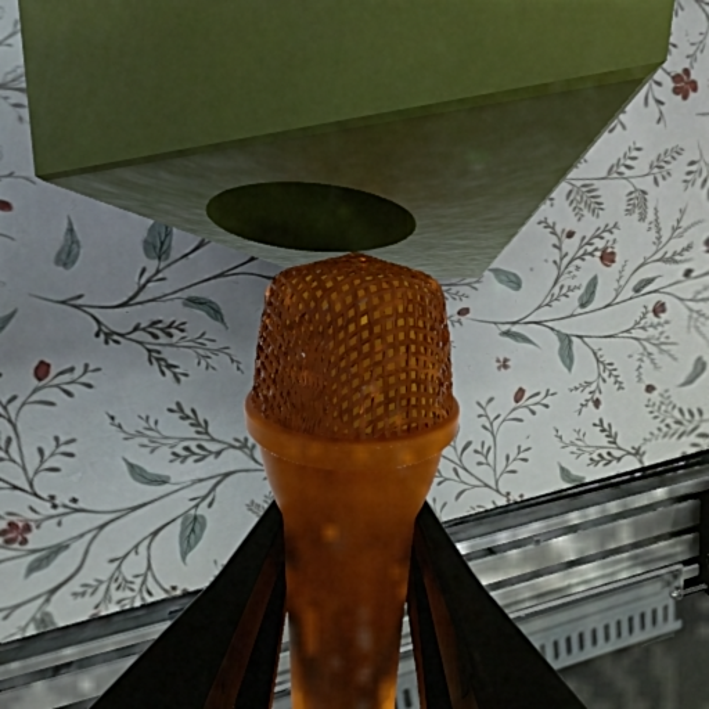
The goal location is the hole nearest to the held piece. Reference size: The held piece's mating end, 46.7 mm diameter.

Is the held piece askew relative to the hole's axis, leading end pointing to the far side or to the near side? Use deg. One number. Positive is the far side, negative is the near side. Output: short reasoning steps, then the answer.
If it were straight, the held piece would be seen about 77° from end-on
It's seen about 83° from end-on
Its tail end leans 83 - 77 = 6° to the far side, so its leading end points to the near side
=> -6
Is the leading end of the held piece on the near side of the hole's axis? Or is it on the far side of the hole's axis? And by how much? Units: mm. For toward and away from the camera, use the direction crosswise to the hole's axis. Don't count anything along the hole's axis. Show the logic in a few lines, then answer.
Leading end at (356, 251), hole at (316, 229)
Gap along the axis ≈ 7.9 mm
Pushed straight in, it lands at (357, 214)
Its miss has a component of 16.9 px to the near side
Scale that way ≈ 1.43 px/mm
Offset = 16.9 / 1.43 = 11.8 mm
=> near side, 11.8 mm
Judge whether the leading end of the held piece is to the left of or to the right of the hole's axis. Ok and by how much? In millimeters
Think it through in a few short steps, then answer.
Leading end at (356, 251), hole at (316, 229)
Gap along the axis ≈ 7.9 mm
Pushed straight in, it lands at (357, 214)
Its miss has a component of 41.0 px right
Scale that way ≈ 4.25 px/mm
Offset = 41.0 / 4.25 = 9.6 mm
=> right, 9.6 mm
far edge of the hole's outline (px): (320, 252)
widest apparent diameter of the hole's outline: 211 px
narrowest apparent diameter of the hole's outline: 68 px
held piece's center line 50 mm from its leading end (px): (350, 454)
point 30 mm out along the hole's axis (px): (314, 346)
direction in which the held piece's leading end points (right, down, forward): [0.03, -0.97, -0.22]
